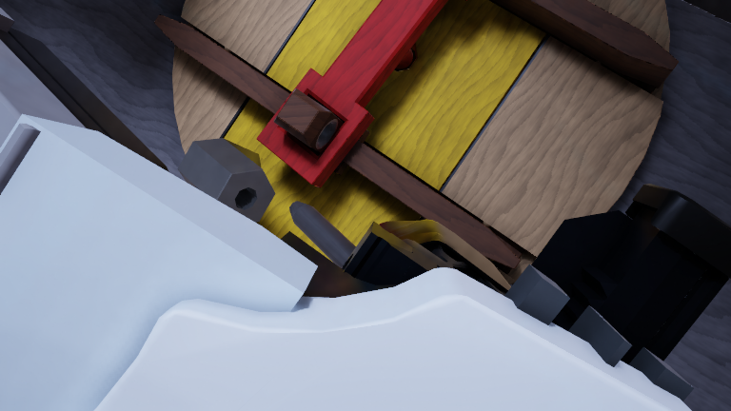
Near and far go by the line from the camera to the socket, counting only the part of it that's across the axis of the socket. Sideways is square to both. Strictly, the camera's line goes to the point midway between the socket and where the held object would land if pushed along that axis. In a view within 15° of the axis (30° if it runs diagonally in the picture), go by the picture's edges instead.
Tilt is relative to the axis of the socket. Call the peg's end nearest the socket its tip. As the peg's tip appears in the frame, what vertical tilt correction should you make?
Tip tilted down
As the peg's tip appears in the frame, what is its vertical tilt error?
Tip tilted up
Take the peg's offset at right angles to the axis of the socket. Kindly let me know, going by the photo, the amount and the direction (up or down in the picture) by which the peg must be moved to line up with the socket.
Down, 8.0 mm
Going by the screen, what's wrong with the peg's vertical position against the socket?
It's high
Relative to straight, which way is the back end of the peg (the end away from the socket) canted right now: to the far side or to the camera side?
Far side
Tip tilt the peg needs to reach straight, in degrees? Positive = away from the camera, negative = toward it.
+7°
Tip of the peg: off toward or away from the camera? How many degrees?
Toward, 7°
